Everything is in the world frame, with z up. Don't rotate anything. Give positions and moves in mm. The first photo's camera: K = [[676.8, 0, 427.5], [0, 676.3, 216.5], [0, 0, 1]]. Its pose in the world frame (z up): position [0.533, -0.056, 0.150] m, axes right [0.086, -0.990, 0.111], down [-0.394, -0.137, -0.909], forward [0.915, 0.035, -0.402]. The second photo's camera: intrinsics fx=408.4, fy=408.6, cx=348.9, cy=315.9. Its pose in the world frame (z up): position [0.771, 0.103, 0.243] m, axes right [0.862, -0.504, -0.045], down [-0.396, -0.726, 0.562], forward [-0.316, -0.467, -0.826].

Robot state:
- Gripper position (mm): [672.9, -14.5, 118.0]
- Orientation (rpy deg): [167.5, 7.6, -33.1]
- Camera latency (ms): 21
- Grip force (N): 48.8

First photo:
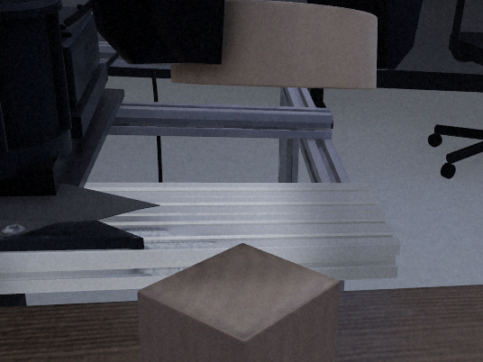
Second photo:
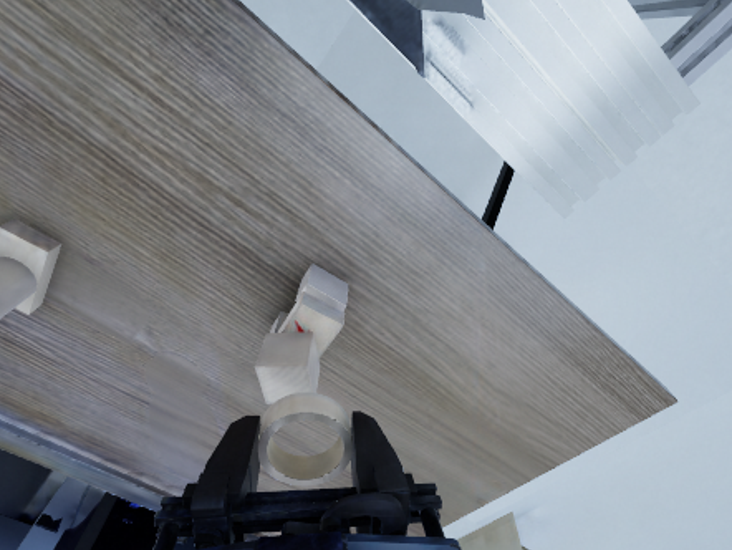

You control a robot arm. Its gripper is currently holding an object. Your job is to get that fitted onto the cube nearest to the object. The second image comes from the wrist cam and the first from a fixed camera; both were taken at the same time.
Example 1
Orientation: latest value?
[167.5, 7.6, -33.1]
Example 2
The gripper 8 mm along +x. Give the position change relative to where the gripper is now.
[8.0, 0.0, 0.0]
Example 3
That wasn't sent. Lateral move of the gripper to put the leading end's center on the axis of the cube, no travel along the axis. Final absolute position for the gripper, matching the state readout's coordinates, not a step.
[653.6, -13.9, 118.0]
